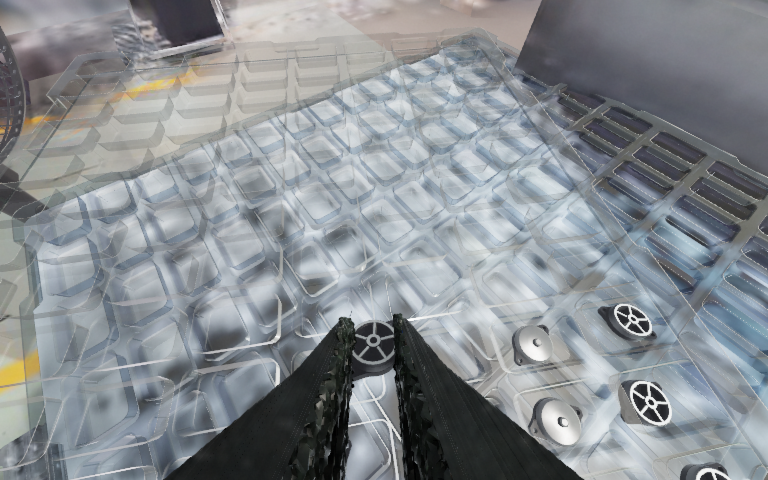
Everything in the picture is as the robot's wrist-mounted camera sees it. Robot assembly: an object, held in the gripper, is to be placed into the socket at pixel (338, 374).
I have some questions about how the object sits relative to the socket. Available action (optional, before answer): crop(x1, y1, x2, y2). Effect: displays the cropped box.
crop(240, 170, 550, 480)
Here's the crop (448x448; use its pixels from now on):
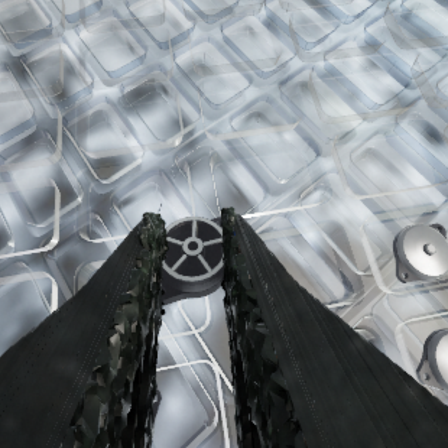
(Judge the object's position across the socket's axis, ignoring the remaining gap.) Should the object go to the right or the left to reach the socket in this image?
The left
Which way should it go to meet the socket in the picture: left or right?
Left
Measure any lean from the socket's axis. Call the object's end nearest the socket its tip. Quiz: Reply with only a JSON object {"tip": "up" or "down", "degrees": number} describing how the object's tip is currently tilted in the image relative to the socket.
{"tip": "down", "degrees": 22}
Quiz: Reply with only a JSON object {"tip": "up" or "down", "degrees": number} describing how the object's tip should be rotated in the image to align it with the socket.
{"tip": "up", "degrees": 22}
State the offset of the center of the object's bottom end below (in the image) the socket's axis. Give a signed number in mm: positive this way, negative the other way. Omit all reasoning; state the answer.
-5.5
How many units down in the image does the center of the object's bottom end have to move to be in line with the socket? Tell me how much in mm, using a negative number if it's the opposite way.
5.5
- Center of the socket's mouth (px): [142, 295]
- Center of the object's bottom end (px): [193, 260]
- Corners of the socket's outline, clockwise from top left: [76, 263], [200, 242], [213, 330], [75, 357]
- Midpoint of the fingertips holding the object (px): [192, 233]
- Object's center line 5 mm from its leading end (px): [193, 249]
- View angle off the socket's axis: 9°
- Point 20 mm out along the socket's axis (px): [132, 289]
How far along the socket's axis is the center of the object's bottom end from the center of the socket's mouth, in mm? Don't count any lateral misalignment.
Can't tell exactly when looking along the axis: probably 27 to 42 mm. A look from the side would help.
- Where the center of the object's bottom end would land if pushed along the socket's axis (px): [195, 277]
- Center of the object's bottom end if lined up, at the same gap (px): [124, 284]
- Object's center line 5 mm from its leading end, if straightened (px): [193, 257]
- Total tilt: 22°
